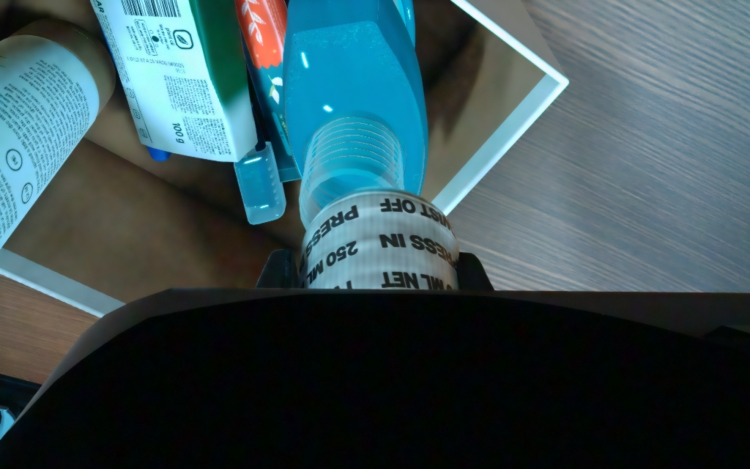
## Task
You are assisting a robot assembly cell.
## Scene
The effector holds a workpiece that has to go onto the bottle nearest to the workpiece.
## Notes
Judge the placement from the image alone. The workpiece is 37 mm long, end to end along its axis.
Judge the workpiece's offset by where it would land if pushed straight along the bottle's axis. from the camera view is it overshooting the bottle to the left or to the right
to the right
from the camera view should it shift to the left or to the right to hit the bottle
to the left
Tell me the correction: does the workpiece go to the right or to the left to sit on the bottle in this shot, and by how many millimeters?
To the left, 6.5 millimeters
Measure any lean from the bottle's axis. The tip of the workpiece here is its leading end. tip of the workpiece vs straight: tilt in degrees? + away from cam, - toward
-5°
